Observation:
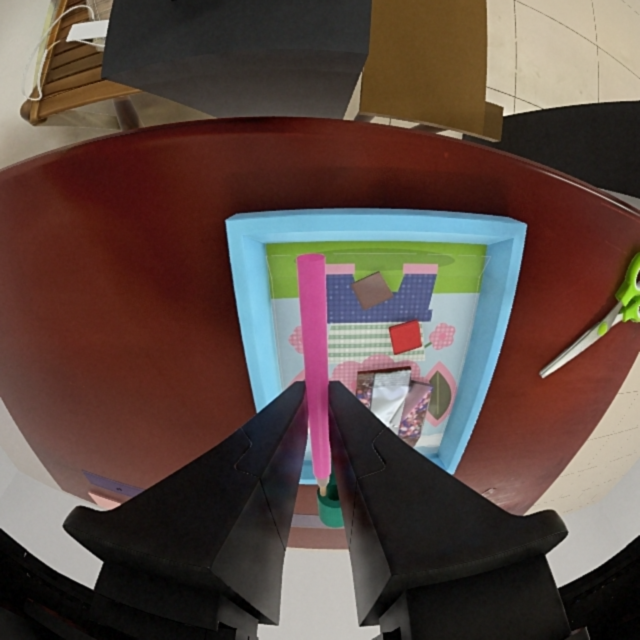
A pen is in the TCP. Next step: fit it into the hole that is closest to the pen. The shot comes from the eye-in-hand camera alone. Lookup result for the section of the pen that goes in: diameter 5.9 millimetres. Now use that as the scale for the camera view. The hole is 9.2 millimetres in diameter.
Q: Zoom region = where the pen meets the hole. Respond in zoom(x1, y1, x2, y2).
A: zoom(280, 440, 380, 540)
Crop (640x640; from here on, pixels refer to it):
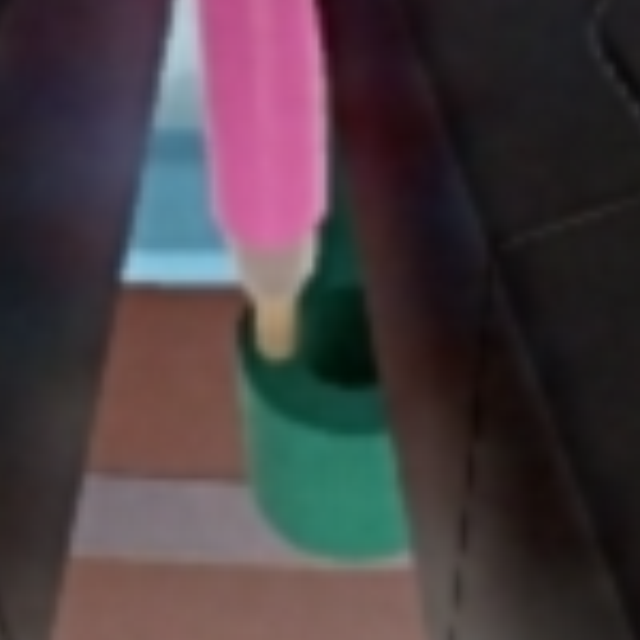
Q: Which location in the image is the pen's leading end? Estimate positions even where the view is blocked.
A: (277, 344)
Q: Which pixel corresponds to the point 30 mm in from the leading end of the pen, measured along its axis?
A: (263, 105)
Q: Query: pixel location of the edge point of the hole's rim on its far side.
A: (354, 284)
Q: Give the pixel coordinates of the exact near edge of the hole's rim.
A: (359, 389)
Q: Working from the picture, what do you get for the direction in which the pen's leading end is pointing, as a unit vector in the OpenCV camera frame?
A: [0.04, 0.88, 0.47]
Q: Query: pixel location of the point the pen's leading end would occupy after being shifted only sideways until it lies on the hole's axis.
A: (357, 331)
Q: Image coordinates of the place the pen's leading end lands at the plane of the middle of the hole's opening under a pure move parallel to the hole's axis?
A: (277, 349)
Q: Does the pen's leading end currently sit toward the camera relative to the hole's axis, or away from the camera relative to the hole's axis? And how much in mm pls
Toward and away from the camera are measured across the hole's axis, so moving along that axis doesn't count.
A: toward, 1 mm
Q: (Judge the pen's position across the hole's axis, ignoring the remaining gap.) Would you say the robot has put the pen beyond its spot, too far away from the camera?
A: No
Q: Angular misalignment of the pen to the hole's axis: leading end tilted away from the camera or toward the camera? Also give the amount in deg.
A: 0 degrees
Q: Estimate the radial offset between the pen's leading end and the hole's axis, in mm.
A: 6 mm
